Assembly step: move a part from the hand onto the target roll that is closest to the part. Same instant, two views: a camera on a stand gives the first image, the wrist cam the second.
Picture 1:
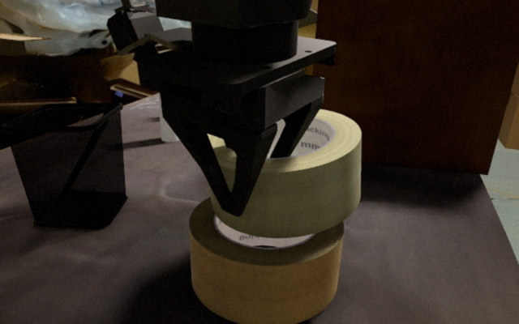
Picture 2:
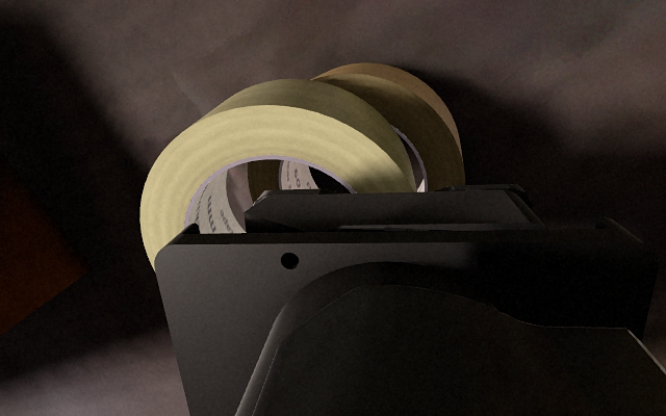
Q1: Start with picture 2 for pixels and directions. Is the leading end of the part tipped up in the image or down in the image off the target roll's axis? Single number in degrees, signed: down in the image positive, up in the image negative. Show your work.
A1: Leading end at (299, 195)
10 mm back along its center line: (296, 204)
If it were straight, that would be at (293, 203)
The difference has a component of 0.9 px down in the image
At about 1.93 px/mm, that's 0.9 / 1.93 = 0.5 mm
Its back end leans asin(0.5 / 10) = 3° that way, so its leading end points up in the image
So: -3
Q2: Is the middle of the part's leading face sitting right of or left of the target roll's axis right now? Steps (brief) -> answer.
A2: Leading end at (299, 195), target roll at (350, 188)
Gap along the axis ≈ 12.8 mm
Pushed straight on, it lands at (306, 186)
Its miss has a component of 43.4 px left
Scale that way ≈ 1.89 px/mm
Offset = 43.4 / 1.89 = 23.0 mm
So: left
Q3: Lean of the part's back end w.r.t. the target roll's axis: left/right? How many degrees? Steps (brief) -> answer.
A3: Leading end at (299, 195)
10 mm back along its center line: (296, 204)
If it were straight, that would be at (293, 203)
The difference has a component of 3.0 px right
At about 2.03 px/mm, that's 3.0 / 2.03 = 1.5 mm
Its back end leans asin(1.5 / 10) = 9° that way, so its leading end points left
So: right, 9°
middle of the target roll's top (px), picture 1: (266, 218)
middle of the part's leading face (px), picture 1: (284, 192)
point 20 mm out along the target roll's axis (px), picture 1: (267, 194)
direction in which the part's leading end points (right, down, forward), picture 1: [0.10, 0.89, 0.45]
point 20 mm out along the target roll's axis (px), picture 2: (341, 203)
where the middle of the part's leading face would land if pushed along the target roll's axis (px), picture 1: (284, 207)
